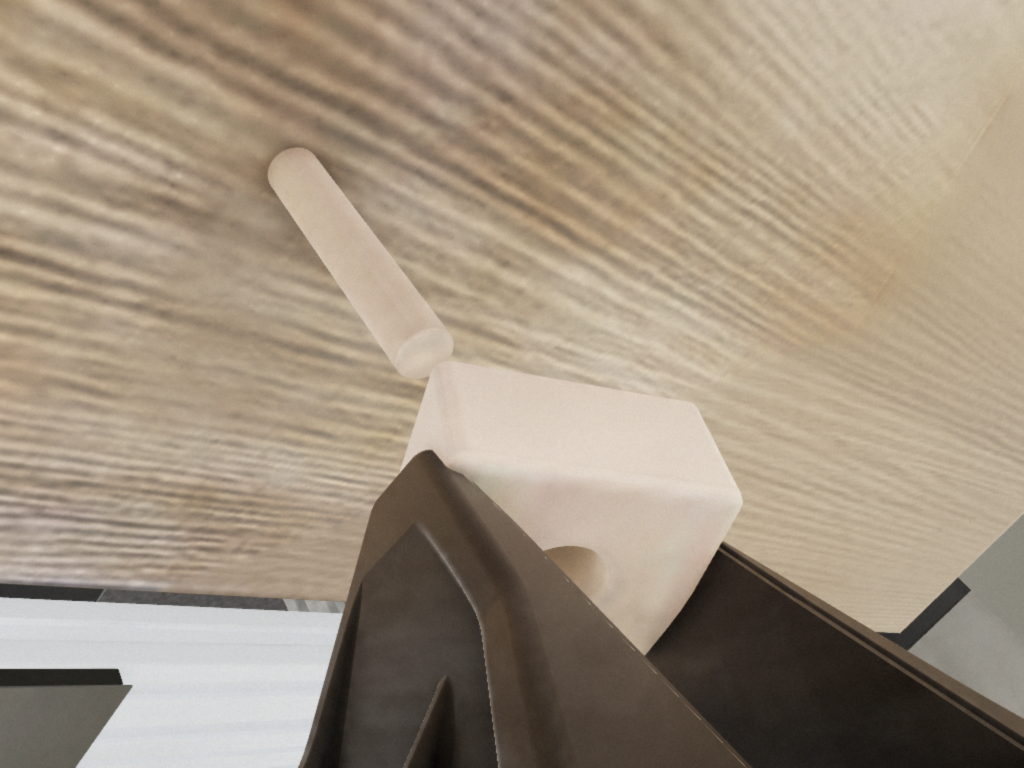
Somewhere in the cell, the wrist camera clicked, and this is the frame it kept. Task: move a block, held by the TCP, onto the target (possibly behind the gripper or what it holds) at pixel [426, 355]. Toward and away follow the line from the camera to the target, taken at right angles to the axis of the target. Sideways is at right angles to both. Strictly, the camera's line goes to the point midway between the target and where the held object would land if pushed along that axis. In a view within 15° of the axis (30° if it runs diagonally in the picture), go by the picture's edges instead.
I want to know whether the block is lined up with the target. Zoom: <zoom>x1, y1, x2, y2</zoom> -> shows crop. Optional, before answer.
<zoom>260, 188, 840, 768</zoom>
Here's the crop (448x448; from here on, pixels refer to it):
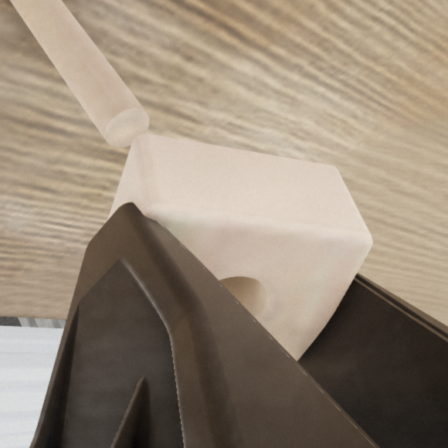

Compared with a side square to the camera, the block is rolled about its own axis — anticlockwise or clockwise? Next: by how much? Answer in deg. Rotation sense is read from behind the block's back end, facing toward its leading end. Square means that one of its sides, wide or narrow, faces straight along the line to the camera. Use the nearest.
Clockwise, 29.9°

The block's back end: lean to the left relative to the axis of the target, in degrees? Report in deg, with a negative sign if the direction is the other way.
14.1

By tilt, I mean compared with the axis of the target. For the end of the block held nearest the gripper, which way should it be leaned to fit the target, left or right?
right

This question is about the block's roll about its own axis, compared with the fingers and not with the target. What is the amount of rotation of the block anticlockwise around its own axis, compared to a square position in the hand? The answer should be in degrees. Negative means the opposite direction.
10.0

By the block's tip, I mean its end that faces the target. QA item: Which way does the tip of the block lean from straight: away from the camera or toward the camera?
The tip leans 17.1° away from the camera.

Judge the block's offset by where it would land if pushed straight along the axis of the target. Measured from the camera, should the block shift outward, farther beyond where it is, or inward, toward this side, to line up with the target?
Outward

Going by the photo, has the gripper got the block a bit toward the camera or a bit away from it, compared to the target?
A bit toward the camera, 6.8 mm.

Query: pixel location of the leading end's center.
(209, 228)

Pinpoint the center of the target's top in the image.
(128, 129)

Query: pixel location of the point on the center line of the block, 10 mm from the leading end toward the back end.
(222, 277)

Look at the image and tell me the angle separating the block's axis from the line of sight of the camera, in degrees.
42.6°

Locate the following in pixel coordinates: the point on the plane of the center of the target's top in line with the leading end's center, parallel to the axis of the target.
(118, 103)

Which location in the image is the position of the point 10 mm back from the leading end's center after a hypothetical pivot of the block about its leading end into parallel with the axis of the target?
(245, 279)
